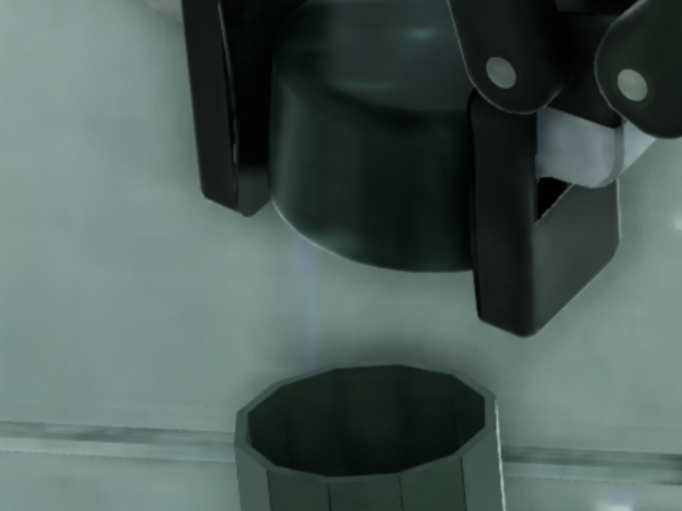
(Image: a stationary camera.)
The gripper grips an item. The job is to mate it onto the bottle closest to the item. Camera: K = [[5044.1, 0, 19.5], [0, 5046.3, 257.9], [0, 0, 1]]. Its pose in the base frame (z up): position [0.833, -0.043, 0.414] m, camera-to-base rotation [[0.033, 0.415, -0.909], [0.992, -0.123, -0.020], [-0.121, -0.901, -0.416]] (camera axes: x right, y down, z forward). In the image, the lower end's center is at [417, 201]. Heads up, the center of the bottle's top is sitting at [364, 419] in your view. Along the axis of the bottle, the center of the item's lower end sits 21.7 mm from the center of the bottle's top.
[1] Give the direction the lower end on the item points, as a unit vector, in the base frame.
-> [-0.17, -0.10, -0.98]
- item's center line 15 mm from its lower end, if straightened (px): [406, 90]
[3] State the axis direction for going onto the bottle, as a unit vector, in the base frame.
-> [0.00, 0.00, -1.00]
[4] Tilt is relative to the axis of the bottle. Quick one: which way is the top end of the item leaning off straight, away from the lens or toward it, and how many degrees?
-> Toward the lens, 9°
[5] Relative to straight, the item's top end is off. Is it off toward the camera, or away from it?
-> toward
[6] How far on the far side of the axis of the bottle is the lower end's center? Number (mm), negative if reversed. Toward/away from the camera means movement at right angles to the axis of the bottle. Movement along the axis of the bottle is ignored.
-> 15
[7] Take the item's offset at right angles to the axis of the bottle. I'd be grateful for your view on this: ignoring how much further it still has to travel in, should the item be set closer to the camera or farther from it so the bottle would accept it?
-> closer
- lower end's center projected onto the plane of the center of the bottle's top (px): [432, 356]
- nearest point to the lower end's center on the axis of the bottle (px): [348, 260]
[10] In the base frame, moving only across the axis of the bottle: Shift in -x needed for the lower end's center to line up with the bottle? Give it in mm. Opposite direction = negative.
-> -15
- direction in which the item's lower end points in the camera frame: [0.01, 0.83, 0.56]
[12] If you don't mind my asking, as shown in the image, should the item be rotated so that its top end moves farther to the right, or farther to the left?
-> Its top end should move 6° farther to the left.
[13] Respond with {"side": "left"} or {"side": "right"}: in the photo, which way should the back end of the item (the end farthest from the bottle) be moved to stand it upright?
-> {"side": "left"}
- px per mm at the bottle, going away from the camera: 3.7
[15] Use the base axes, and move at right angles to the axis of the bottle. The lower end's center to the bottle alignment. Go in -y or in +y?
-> -y
